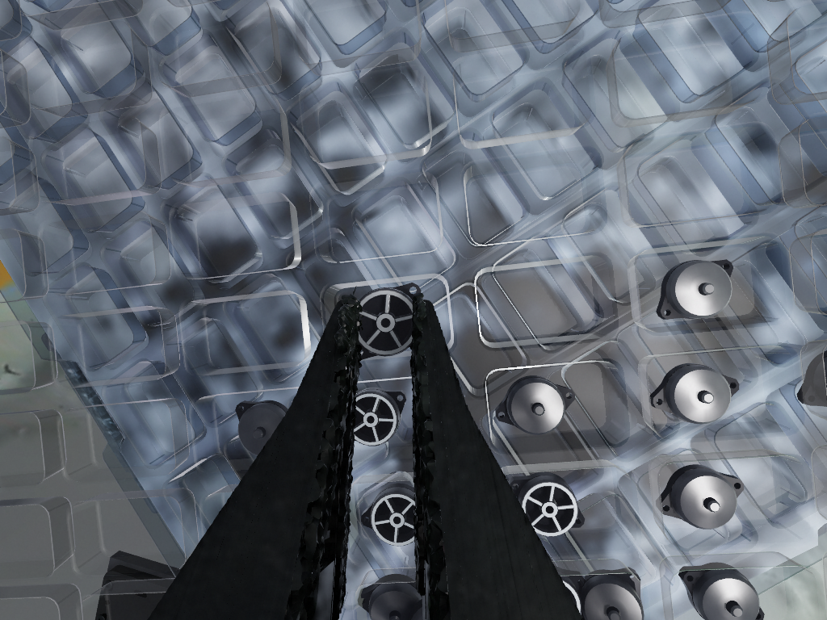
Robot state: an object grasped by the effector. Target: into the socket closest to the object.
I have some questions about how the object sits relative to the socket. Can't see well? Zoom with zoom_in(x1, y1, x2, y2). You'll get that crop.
zoom_in(320, 220, 580, 480)
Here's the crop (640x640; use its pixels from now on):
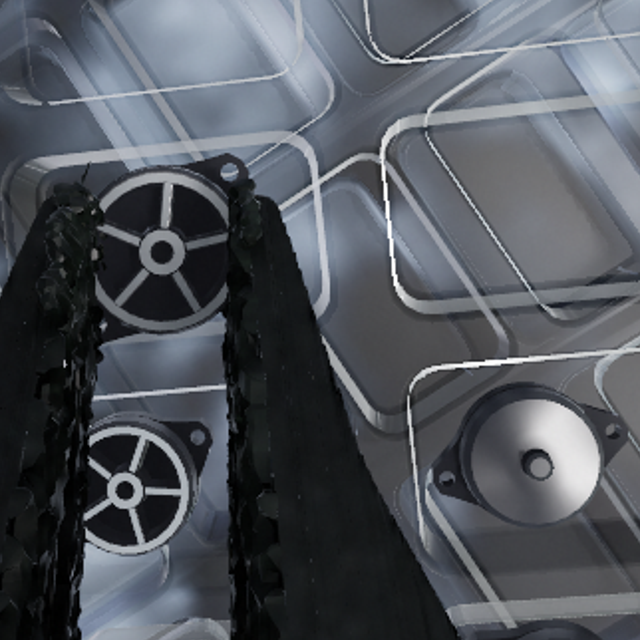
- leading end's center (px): (164, 246)
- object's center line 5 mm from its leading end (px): (162, 250)
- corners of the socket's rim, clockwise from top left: (1, 159), (314, 122), (336, 326), (22, 356)
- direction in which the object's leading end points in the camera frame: [-0.03, -0.06, 1.00]
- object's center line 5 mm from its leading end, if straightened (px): (157, 248)
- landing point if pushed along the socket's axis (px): (182, 243)
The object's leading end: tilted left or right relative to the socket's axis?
left
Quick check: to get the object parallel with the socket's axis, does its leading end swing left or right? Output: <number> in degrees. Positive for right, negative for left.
7
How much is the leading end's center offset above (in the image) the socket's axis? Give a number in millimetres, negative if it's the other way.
0
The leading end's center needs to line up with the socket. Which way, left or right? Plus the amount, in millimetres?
2 mm left
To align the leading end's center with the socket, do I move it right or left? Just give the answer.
left
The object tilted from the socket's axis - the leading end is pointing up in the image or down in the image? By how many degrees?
3° up
